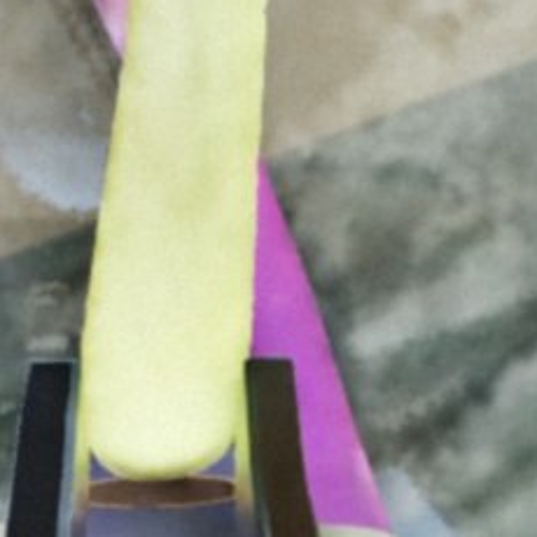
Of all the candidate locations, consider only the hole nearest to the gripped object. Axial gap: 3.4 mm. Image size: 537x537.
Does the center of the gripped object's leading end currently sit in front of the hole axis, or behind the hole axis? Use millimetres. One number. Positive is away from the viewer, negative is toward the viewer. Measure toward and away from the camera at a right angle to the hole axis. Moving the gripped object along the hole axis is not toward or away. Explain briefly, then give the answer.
Leading end at (158, 476), hole at (159, 491)
Gap along the axis ≈ 3.4 mm
Pushed straight in, it lands at (157, 491)
Its miss has a component of 0.3 px toward the viewer
Scale that way ≈ 4.94 px/mm
Offset = 0.3 / 4.94 = 0.1 mm
=> -0.1
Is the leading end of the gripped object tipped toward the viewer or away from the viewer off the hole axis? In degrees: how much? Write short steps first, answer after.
Leading end at (158, 476)
50 mm back along its center line: (171, 222)
If it were straight, that would be at (181, 197)
The difference has a component of 23.9 px toward the viewer
At about 5.01 px/mm, that's 23.9 / 5.01 = 4.8 mm
Its tail end leans asin(4.8 / 50) = 6° that way, so its leading end points away from the viewer
=> Away, 6°
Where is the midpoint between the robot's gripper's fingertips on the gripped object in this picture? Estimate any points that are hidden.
(161, 403)
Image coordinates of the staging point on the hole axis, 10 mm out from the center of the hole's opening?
(162, 447)
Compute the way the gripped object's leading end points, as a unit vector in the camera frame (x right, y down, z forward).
[-0.02, 0.61, 0.79]
